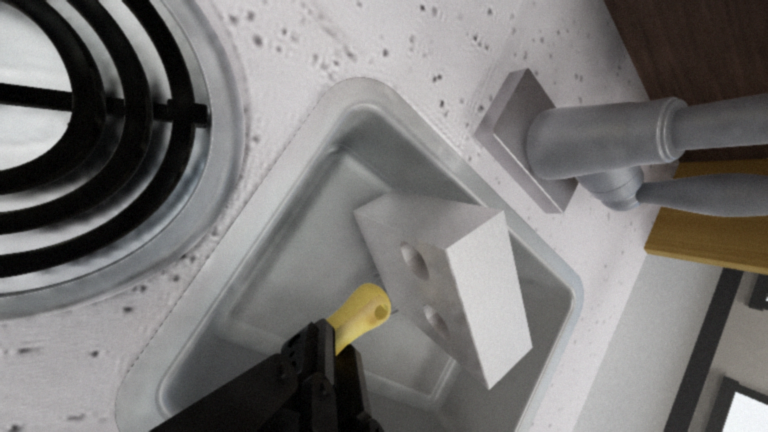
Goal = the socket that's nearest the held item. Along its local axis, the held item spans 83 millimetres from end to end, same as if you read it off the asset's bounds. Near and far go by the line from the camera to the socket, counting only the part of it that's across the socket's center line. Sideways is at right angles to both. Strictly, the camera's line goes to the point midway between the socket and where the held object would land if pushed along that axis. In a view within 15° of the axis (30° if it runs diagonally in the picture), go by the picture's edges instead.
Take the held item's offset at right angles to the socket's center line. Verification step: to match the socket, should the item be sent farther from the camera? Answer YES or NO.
NO
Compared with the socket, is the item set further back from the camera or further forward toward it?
Further back
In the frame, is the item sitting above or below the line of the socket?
Below
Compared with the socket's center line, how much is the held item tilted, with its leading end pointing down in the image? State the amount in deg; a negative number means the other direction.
-5.5
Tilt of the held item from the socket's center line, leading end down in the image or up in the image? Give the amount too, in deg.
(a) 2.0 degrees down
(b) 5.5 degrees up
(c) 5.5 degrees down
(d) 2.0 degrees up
b
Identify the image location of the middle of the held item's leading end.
(385, 292)
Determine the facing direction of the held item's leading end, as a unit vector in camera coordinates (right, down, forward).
[0.77, -0.56, 0.30]
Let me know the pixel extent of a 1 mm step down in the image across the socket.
1.9
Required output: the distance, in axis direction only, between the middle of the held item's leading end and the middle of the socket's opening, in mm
20 mm
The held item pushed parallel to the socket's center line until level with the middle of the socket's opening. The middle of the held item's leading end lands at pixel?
(413, 273)
